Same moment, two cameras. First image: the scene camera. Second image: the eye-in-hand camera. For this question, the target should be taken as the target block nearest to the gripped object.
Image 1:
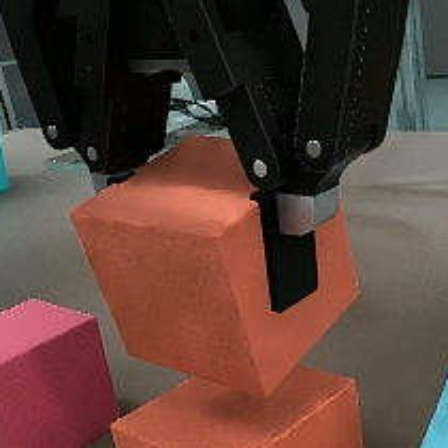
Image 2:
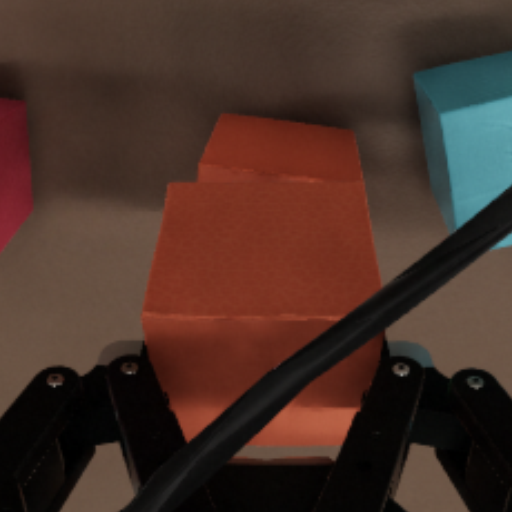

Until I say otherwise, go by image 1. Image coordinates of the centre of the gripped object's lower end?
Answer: (244, 326)

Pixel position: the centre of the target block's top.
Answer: (233, 400)

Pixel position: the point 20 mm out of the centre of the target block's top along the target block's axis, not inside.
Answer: (223, 349)

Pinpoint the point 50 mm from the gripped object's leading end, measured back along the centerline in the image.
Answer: (208, 199)

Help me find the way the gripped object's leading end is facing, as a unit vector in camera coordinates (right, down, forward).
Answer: [0.19, 0.84, 0.51]

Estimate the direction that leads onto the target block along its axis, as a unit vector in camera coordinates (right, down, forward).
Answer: [0.15, 0.93, 0.35]

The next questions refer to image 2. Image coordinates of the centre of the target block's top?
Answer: (272, 250)

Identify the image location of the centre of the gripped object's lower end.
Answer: (266, 251)

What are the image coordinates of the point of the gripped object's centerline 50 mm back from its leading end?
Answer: (266, 369)

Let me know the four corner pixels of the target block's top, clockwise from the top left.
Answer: (198, 164), (365, 185), (337, 325), (189, 307)

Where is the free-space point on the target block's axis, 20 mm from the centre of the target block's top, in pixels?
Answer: (269, 280)

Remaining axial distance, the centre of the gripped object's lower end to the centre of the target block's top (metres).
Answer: 0.0223 m

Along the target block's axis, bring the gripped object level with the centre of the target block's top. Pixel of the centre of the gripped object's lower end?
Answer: (270, 220)

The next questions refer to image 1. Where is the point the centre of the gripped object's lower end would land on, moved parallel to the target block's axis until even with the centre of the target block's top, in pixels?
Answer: (255, 382)

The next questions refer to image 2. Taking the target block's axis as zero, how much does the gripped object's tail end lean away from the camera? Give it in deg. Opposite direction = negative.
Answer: 10

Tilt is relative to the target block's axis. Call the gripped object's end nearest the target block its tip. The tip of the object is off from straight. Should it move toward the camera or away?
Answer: away

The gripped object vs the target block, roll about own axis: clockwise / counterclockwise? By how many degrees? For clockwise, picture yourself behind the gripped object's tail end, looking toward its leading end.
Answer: counterclockwise, 6°

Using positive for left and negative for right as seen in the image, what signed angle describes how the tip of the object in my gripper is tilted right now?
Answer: 4°

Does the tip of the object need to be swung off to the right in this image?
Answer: Yes.

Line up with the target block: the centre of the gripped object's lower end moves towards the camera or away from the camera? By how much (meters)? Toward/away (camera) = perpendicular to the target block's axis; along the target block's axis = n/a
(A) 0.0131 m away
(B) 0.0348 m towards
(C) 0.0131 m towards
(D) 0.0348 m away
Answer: A

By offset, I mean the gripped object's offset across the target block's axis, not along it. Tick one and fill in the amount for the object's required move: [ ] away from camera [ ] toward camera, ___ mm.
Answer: Away from camera, 13.1 mm

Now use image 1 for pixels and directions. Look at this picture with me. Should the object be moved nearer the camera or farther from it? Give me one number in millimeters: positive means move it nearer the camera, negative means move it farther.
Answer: +10.0 mm

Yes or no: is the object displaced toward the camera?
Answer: No
